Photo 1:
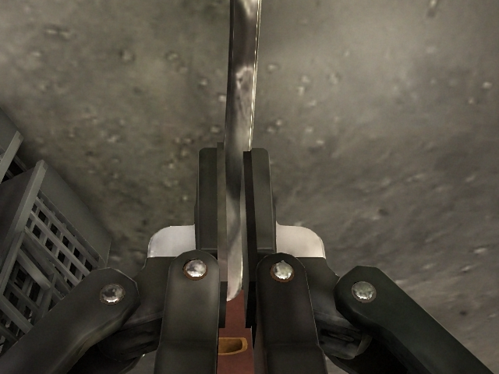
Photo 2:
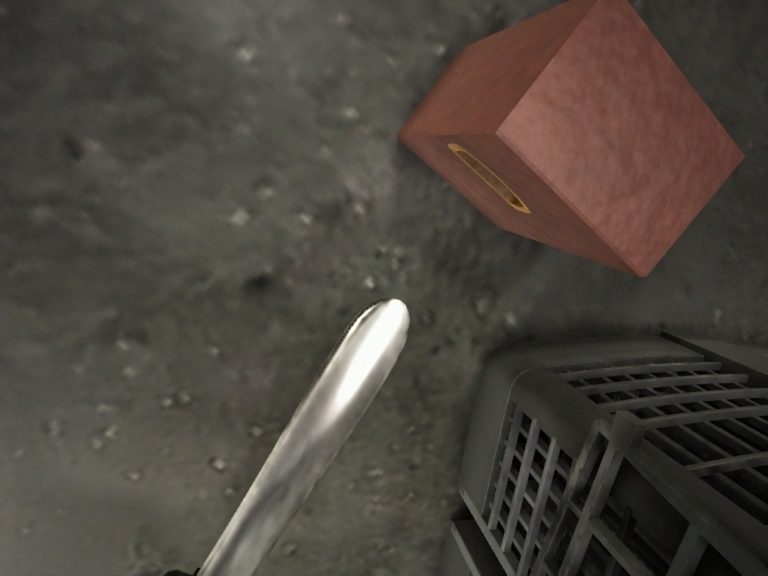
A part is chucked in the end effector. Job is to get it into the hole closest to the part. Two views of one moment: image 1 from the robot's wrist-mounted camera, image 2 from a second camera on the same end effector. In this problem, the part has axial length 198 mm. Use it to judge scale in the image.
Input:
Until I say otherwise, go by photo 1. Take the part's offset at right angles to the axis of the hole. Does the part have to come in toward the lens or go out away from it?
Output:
out
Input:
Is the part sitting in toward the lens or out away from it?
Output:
in
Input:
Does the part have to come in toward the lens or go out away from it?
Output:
out
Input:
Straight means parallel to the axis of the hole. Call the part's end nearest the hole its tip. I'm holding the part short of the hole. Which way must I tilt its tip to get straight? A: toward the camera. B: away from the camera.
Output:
A
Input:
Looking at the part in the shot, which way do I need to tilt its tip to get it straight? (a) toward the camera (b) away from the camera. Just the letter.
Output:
a
